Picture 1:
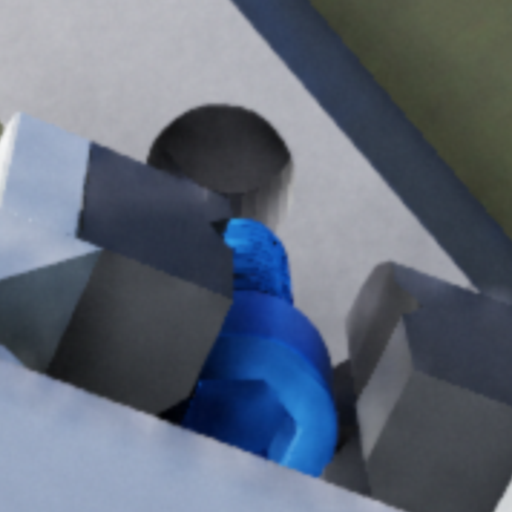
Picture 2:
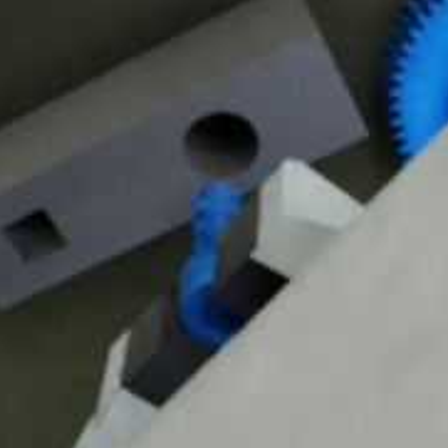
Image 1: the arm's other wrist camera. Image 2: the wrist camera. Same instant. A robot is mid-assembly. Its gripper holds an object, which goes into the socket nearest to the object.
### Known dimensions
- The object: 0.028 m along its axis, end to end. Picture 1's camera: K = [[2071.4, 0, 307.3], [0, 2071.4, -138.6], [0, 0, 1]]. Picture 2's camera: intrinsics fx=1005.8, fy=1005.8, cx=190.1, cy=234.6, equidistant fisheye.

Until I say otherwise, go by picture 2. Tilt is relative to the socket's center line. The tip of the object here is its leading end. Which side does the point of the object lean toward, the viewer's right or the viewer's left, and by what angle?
The viewer's right, 2°
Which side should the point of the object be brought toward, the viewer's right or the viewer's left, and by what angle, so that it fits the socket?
The viewer's left, 2°
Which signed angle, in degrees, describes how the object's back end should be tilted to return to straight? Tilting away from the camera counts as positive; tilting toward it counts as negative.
-3°
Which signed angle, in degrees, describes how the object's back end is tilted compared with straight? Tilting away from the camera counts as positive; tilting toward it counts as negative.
+3°
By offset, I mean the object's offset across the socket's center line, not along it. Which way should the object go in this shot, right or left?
It should go right.
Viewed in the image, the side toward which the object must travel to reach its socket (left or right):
Right
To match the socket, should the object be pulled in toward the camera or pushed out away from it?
Pulled in
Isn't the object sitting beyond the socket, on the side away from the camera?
Yes
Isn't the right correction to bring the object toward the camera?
Yes
